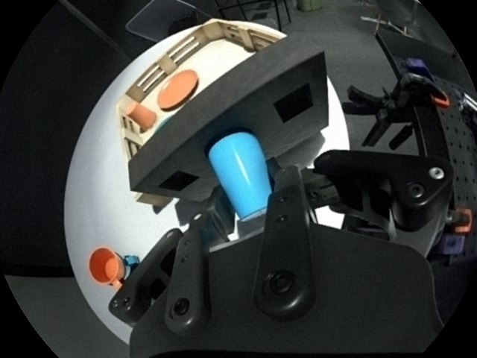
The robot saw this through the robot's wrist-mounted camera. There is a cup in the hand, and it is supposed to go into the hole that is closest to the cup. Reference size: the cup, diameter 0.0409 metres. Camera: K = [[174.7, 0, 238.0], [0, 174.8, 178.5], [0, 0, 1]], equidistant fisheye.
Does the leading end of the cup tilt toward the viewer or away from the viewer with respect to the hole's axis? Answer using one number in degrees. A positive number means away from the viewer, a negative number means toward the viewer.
-1
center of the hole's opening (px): (230, 145)
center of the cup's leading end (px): (233, 149)
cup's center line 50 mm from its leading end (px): (259, 208)
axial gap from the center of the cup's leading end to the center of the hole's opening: 2.9 mm
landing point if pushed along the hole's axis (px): (232, 146)
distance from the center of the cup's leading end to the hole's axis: 2.4 mm
